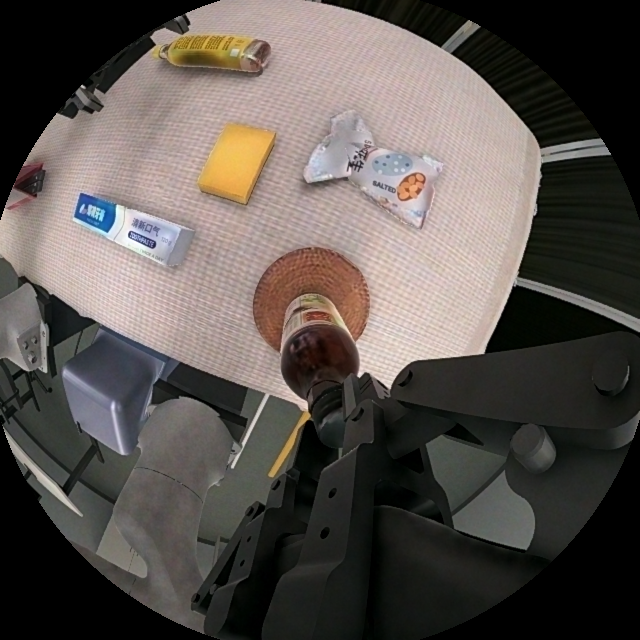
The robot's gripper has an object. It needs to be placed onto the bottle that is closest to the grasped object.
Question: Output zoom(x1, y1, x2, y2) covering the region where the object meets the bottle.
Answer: zoom(280, 350, 380, 450)
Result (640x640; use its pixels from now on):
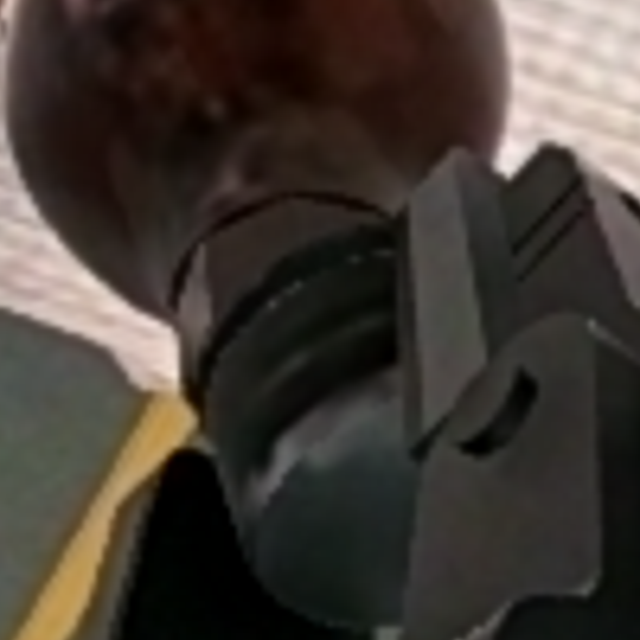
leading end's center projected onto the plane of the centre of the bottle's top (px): (356, 314)
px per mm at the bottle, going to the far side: 8.3

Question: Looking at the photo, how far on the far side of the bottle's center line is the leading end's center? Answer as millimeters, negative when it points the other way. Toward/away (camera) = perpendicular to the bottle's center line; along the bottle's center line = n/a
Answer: -6.6

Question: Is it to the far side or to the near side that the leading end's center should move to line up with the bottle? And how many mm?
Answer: far side, 6.6 mm

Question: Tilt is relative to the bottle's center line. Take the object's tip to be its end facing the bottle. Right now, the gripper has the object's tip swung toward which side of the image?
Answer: Left

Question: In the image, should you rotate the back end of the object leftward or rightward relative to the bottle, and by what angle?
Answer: Leftward, 7°

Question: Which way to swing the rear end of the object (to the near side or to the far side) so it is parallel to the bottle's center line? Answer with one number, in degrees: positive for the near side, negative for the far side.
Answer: +4

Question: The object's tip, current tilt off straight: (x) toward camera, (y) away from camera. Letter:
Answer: x
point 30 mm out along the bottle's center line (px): (371, 636)

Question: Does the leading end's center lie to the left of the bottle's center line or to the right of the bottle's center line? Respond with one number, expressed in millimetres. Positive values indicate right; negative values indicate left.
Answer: +4.6

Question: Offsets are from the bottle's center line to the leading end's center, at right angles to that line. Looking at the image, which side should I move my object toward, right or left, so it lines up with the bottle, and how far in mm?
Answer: Left, 4.6 mm
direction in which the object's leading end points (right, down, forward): [-0.23, -0.35, 0.91]
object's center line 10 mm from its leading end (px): (406, 445)
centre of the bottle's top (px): (317, 381)
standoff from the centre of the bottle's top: 6.7 mm
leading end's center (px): (369, 362)
